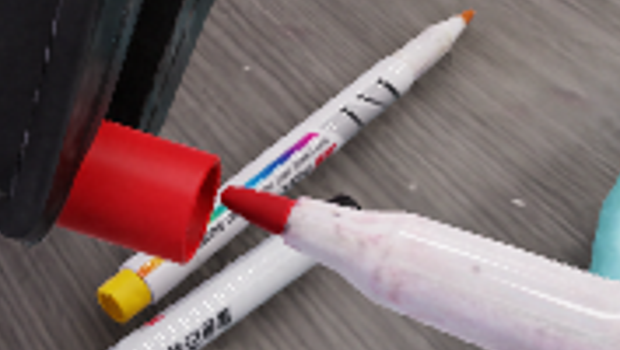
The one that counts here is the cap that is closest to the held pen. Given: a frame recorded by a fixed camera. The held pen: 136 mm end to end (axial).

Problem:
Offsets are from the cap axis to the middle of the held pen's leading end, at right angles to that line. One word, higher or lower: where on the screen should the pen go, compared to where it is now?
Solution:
lower
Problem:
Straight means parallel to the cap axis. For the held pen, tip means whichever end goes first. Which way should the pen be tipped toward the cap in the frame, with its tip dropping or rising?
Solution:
dropping
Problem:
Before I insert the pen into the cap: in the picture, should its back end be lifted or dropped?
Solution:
Lifted
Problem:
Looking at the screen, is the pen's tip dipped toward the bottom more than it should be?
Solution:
No
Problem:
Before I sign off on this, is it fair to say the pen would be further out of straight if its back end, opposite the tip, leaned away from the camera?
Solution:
No
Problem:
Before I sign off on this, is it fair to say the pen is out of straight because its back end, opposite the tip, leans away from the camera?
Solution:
No
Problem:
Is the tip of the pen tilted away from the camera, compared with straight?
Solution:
Yes
